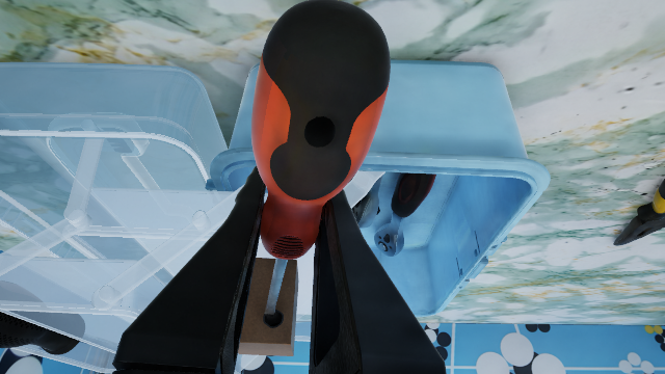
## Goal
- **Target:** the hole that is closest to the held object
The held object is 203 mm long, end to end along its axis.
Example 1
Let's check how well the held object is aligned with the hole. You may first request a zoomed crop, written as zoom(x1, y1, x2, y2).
zoom(220, 264, 330, 374)
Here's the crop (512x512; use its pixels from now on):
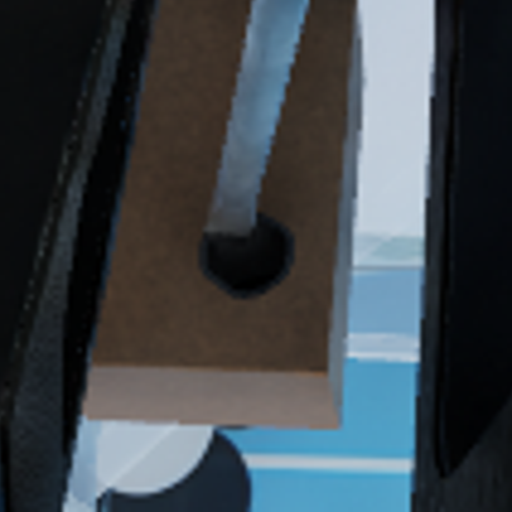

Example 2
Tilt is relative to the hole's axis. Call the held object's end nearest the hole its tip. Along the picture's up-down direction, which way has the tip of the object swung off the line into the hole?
Downward

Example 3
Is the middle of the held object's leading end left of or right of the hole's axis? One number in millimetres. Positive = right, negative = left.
-3

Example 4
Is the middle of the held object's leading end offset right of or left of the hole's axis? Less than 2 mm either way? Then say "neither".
left

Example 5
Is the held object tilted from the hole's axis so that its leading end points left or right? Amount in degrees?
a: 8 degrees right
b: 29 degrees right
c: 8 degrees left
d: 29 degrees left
c

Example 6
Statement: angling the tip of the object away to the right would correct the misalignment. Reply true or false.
true
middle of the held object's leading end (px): [225, 240]
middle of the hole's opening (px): [247, 252]
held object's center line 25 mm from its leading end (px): [239, 175]
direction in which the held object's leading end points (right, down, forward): [-0.19, 0.55, 0.81]
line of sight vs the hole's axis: 14 degrees

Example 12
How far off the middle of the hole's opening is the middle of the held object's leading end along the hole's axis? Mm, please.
Can't tell exactly from nearly end-on: roughly 0 to 6 mm. A side view would settle it.
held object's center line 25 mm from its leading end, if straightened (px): [206, 189]
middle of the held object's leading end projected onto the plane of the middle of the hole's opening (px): [226, 245]
